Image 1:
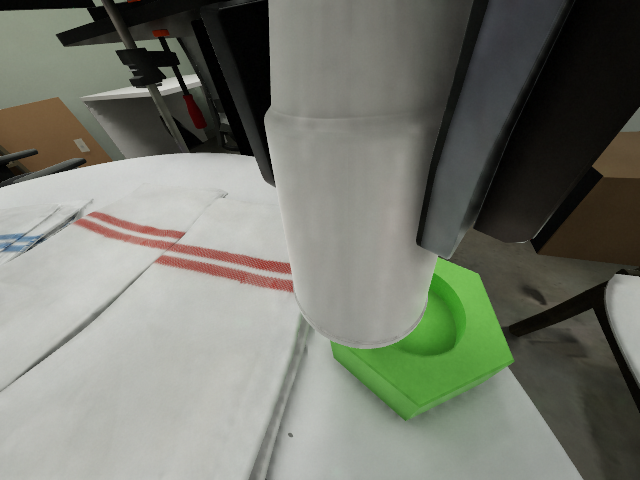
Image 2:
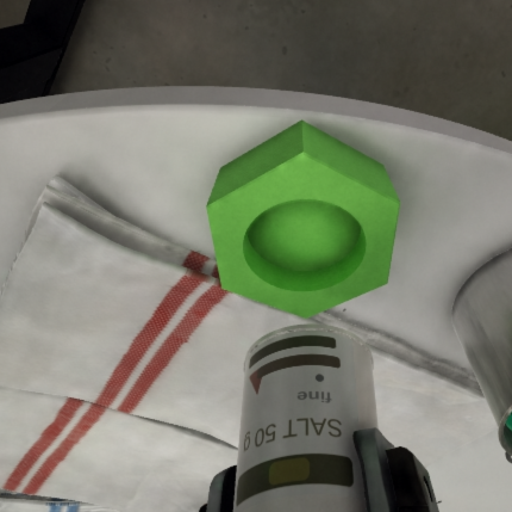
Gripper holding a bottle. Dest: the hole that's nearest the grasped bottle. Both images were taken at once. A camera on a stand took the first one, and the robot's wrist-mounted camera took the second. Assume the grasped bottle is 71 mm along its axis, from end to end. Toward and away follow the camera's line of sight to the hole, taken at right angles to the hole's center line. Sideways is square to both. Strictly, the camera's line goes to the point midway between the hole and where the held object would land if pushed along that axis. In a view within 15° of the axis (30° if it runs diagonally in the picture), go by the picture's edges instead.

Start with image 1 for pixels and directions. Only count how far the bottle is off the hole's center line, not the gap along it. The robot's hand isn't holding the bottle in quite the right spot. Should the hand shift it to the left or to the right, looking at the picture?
It should shift it to the right.

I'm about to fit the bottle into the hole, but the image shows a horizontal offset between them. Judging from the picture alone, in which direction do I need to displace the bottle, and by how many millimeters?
Right, 20.8 mm.

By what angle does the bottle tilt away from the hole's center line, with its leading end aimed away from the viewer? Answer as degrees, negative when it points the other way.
-0.6

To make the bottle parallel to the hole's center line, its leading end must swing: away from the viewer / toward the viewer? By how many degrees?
0.6° away

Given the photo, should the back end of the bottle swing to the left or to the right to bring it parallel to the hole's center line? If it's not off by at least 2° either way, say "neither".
neither

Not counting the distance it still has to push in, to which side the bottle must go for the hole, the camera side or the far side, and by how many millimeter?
To the far side, 17.1 mm.

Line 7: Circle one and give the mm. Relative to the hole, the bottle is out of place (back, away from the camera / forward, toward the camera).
Forward, toward the camera, 17.1 mm
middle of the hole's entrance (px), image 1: (408, 301)
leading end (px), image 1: (356, 279)
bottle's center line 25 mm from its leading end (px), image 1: (355, 223)
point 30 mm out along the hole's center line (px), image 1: (421, 258)
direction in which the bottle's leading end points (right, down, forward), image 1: [0.12, 0.73, 0.67]
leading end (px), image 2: (308, 363)
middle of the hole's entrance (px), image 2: (304, 249)
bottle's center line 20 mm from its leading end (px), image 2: (310, 419)
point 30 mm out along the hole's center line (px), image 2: (307, 307)
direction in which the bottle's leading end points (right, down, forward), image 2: [-0.03, -0.57, 0.82]
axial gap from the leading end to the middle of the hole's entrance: 0.0321 m
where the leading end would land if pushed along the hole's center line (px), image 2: (306, 298)
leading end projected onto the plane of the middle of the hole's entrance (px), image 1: (356, 322)
